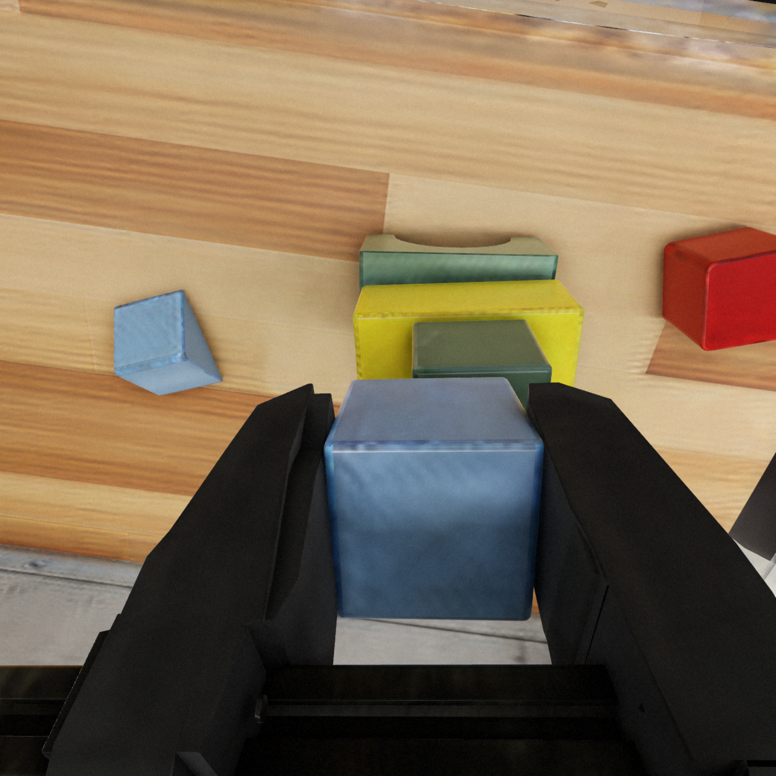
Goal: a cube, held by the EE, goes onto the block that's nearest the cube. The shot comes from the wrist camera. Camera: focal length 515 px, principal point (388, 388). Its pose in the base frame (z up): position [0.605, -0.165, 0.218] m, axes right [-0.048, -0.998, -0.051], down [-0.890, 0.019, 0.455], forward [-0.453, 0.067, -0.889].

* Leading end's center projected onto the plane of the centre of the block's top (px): (427, 411)
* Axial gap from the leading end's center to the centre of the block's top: 14 mm
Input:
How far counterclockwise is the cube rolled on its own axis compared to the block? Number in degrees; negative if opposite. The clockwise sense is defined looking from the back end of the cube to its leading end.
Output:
-0.8
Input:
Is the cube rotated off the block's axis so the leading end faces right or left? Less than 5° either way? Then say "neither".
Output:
neither
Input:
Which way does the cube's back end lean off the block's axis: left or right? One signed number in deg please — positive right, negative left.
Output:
1.5
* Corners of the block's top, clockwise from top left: (411, 369), (554, 365), (542, 482), (414, 482)
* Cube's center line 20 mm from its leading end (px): (431, 500)
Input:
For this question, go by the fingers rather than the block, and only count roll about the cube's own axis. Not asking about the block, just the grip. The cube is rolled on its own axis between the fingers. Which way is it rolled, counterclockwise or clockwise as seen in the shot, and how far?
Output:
Clockwise, 1.6°
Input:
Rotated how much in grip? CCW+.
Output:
-1.6°
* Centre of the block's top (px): (479, 428)
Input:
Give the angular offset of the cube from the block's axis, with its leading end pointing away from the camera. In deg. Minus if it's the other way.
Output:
9.1
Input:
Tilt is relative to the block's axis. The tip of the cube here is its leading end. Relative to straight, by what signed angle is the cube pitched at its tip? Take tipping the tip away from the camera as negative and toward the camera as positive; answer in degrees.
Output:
-9.1°
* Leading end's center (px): (428, 447)
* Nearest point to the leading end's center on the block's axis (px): (487, 466)
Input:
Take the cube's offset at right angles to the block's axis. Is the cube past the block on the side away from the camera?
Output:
No
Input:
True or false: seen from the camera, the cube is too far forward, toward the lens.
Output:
True
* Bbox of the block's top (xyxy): [411, 365, 554, 482]
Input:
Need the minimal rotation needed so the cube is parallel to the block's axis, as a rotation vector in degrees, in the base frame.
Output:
[0, -9, 0]
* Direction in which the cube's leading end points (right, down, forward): [0.05, -0.31, 0.95]
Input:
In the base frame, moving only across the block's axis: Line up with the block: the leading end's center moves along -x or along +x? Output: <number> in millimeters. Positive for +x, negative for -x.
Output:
-4
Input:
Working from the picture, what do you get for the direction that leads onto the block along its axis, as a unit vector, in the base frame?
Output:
[0.00, 0.00, -1.00]
